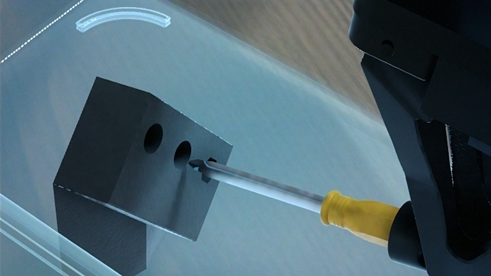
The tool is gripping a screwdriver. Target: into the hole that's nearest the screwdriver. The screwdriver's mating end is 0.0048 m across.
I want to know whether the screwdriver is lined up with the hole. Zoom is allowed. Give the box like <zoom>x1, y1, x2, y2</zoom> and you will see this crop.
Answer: <zoom>150, 90, 270, 210</zoom>
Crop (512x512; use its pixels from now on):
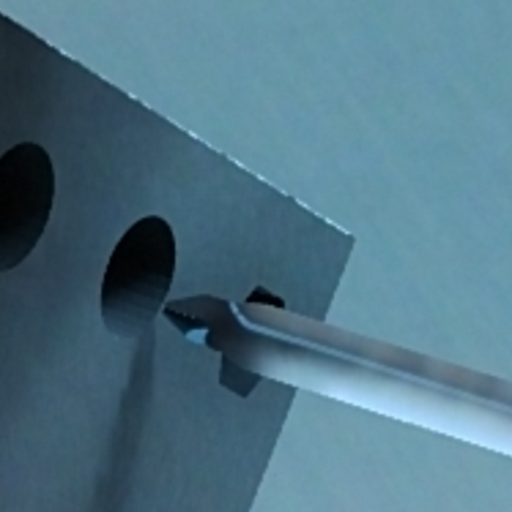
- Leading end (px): (166, 308)
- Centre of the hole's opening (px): (138, 277)
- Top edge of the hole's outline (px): (159, 216)
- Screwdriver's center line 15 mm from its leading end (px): (342, 364)
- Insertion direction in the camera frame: [-0.84, -0.26, 0.47]
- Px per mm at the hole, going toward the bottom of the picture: 14.1
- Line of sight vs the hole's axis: 59 degrees
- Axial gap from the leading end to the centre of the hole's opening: 1.2 mm
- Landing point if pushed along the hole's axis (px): (152, 303)
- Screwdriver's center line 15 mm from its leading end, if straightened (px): (342, 367)
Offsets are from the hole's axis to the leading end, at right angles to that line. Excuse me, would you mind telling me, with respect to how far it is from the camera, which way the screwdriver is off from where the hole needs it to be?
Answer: Too far from the camera
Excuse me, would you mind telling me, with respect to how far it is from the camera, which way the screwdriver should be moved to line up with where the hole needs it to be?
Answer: Nearer the camera
